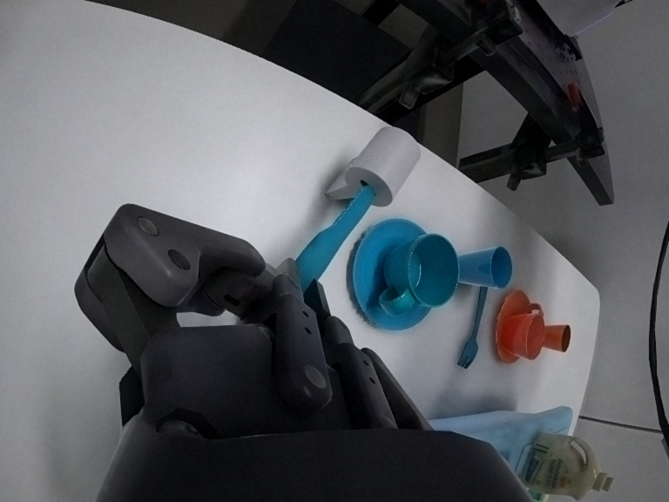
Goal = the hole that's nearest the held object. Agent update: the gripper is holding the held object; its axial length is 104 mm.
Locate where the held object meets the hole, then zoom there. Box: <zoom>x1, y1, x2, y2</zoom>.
<zoom>300, 160, 400, 260</zoom>
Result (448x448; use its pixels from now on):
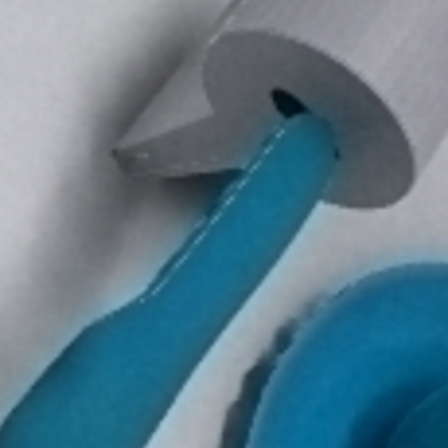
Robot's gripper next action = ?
Tilt the held object's back end 11° away from the camera, pivoting on its leading end. Shift the held object 2.5 mm left and 6.4 mm away from the camera. Then guide it straight in.
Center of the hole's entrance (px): [305, 124]
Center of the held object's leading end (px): [325, 125]
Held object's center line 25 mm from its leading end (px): [243, 233]
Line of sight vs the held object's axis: 46°
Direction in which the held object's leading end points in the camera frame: [0.51, -0.69, 0.50]
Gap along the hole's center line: 2.1 mm
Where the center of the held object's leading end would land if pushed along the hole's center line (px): [332, 115]
